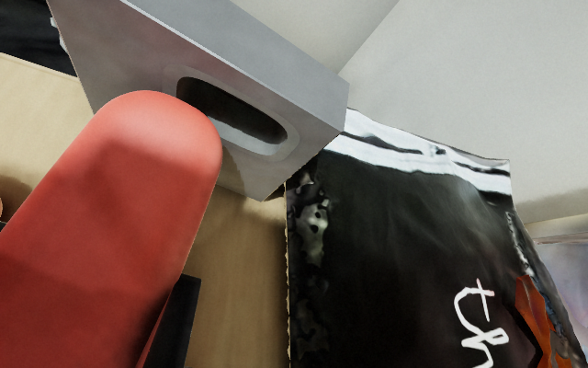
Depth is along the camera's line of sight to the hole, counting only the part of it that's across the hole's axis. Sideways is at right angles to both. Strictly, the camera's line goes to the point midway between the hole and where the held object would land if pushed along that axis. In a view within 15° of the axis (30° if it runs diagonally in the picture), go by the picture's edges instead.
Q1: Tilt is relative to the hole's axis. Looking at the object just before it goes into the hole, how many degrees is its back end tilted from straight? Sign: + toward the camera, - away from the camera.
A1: -18°

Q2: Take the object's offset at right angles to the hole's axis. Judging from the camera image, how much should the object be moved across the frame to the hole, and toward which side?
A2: 14 mm toward the right

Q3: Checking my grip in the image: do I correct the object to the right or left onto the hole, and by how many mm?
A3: Right, 14 mm

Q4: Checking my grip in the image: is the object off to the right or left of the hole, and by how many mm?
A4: Left, 14 mm
